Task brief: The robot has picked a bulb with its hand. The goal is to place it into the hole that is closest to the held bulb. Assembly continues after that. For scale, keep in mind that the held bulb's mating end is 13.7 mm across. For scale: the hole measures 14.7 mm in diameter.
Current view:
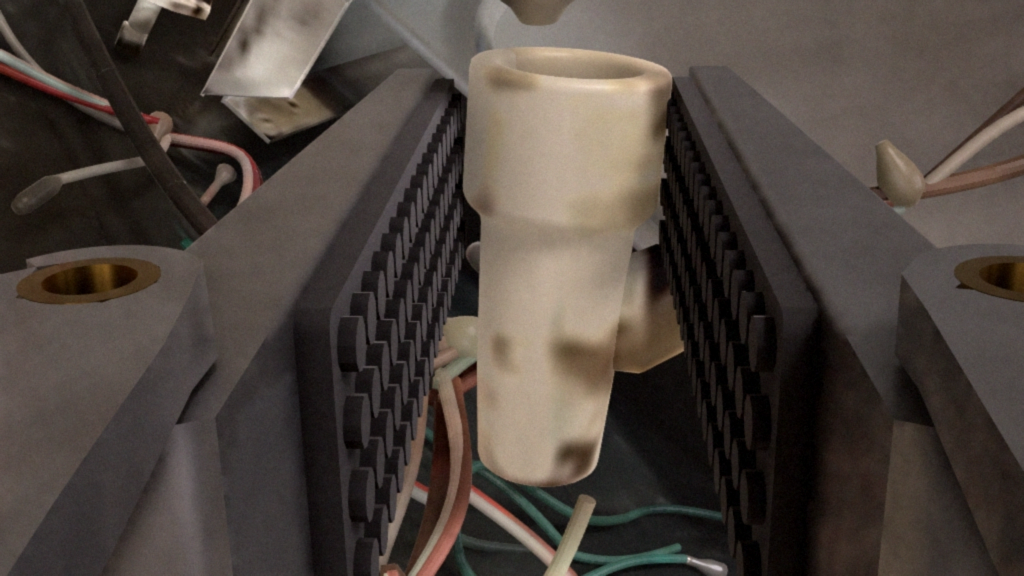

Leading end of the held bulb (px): (538, 21)
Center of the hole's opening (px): (571, 63)
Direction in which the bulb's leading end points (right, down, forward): [0.03, 0.87, 0.50]
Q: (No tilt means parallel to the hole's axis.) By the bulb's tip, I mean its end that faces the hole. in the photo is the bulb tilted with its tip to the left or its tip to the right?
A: right
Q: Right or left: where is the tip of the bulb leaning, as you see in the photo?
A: right
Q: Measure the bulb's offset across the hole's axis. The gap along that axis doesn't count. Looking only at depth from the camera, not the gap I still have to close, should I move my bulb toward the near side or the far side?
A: Toward the far side.
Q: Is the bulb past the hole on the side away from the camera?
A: No
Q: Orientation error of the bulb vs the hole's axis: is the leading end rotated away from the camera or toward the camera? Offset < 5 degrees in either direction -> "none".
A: Away
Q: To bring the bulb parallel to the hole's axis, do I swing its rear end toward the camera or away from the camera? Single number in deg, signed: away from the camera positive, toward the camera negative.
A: 9
